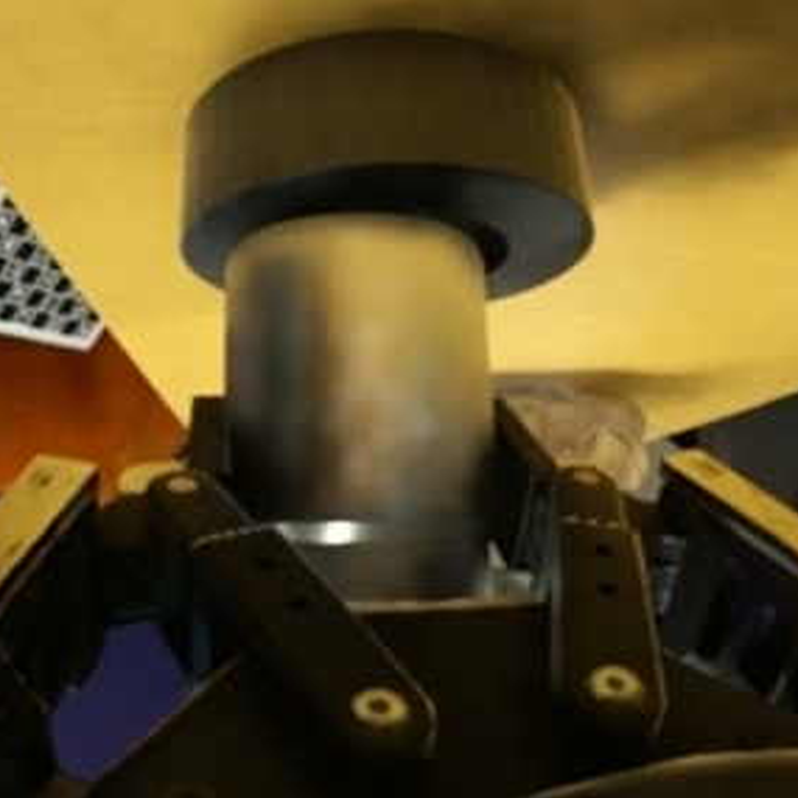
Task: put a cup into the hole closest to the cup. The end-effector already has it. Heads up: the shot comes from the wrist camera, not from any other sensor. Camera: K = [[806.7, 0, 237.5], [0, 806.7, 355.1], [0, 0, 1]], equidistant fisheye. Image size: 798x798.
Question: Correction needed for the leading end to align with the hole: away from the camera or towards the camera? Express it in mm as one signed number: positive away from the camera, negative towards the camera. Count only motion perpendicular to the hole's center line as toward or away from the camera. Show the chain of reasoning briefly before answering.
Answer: Leading end at [353, 245], hole at [388, 258]
Gap along the axis ≈ 2.5 mm
Pushed straight in, it lands at [353, 234]
Its miss has a component of 25.4 px towards the camera
Scale that way ≈ 1.63 px/mm
Offset = 25.4 / 1.63 = 15.6 mm
=> 15.6

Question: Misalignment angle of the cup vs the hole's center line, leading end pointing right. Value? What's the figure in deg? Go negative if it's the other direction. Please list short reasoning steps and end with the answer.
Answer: Leading end at [353, 245]
50 mm back along its center line: [358, 488]
If it were straight, that would be at [358, 487]
The difference has a component of 0.2 px left
At about 5.05 px/mm, that's 0.2 / 5.05 = 0.0 mm
Its back end leans asin(0.0 / 50) = 0° that way
=> 0

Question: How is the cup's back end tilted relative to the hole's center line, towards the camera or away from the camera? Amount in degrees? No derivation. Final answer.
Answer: 5° away

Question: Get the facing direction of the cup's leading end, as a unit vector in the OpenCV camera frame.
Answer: [0.00, -0.99, 0.14]

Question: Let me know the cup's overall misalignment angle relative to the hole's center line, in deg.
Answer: 5
